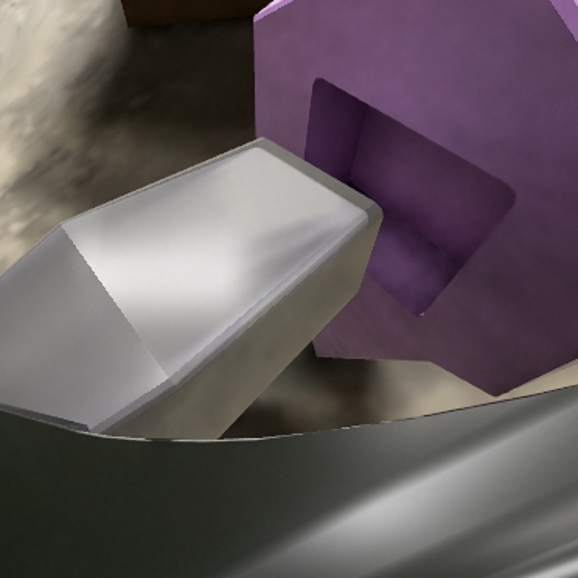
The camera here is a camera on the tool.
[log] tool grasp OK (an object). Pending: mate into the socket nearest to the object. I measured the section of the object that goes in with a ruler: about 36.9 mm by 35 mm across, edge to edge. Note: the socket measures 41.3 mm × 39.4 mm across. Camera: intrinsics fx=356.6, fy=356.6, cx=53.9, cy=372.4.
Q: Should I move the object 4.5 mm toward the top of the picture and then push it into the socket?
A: No. That move goes the wrong way. Tilt the object's tail end 4 degrees toward the top of the picture, pivoting on its leading end. Move the object 4.5 mm toward the bottom of the picture. Then guide it straight in.
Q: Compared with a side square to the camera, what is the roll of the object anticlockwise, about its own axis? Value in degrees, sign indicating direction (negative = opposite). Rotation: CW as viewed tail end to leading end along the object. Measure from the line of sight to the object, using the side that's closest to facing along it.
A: 31
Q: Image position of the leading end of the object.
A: (310, 218)
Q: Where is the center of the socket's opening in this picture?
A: (370, 206)
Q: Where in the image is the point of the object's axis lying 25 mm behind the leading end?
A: (207, 290)
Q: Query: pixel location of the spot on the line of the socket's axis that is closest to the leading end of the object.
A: (321, 235)
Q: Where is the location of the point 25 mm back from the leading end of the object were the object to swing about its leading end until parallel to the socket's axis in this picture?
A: (202, 284)
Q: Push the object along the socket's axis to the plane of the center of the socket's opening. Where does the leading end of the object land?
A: (358, 188)
